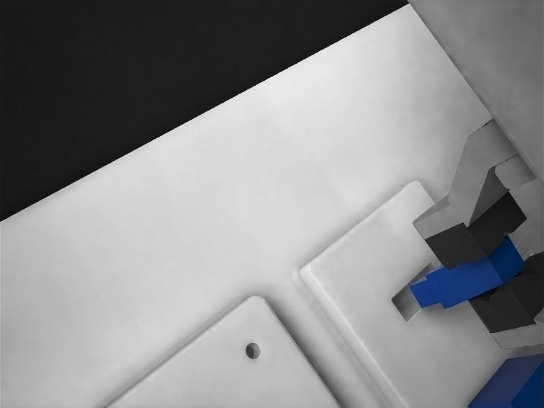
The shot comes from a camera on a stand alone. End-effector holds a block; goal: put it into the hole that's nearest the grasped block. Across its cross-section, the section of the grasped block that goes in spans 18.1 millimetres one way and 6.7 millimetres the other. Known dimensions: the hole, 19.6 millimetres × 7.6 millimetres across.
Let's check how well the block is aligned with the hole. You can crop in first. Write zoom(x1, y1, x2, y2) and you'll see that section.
zoom(340, 170, 510, 340)
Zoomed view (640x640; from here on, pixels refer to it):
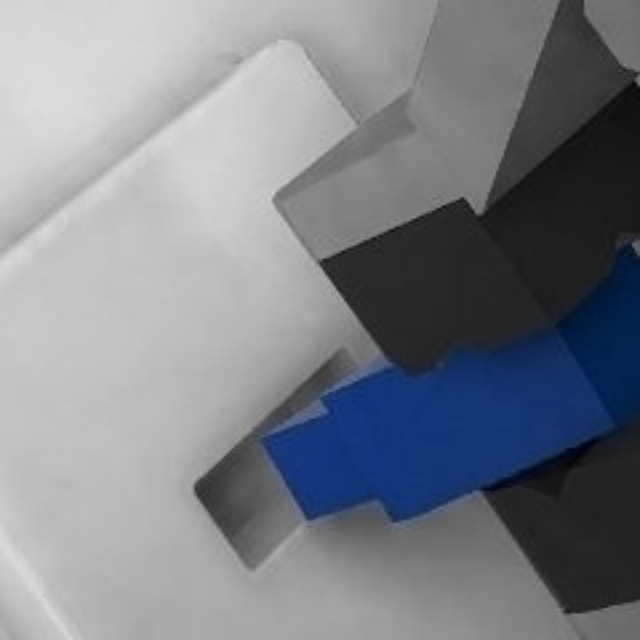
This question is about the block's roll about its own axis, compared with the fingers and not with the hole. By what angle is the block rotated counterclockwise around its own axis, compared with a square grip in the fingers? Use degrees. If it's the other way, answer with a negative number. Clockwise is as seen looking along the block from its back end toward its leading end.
-6
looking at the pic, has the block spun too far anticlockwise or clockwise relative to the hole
clockwise
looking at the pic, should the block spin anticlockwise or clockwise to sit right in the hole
anticlockwise
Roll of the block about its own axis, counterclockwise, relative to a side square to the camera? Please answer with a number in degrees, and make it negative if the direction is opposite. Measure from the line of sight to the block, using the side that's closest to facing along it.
11
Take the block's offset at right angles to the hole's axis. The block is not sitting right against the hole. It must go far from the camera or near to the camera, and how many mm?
Near to the camera, by 1 mm.
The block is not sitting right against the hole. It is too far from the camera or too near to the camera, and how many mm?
Too far from the camera, by 1 mm.
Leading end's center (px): (365, 423)
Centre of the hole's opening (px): (300, 455)
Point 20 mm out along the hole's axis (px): (482, 394)
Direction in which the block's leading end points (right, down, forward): [-0.41, 0.33, 0.85]
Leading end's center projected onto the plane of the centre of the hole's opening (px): (311, 441)
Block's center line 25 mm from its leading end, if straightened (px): (614, 338)
